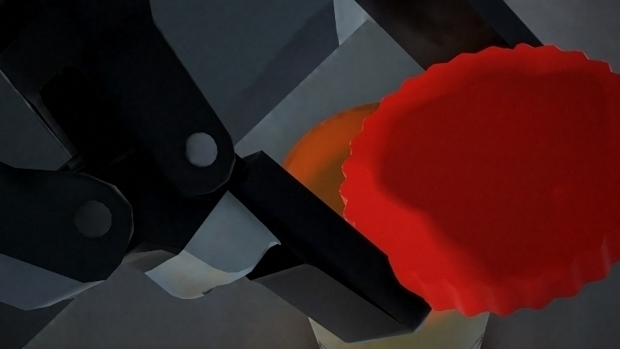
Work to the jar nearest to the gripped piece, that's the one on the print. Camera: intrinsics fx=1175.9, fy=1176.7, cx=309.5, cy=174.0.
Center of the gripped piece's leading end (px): (502, 186)
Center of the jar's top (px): (393, 196)
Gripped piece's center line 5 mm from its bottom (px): (496, 166)
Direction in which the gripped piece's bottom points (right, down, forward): [0.31, 0.64, 0.70]
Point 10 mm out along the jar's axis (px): (391, 165)
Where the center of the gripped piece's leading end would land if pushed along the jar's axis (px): (495, 260)
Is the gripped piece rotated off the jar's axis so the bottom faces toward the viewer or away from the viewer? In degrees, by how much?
Toward, 7°
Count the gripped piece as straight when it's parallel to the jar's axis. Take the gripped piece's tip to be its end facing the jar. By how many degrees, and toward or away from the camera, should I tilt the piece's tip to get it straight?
7 degrees, away from the camera.
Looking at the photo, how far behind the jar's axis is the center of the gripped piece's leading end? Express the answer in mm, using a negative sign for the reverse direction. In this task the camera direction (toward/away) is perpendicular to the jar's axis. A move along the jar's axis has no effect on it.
-13.1
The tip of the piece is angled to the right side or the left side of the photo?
It is angled to the right side.
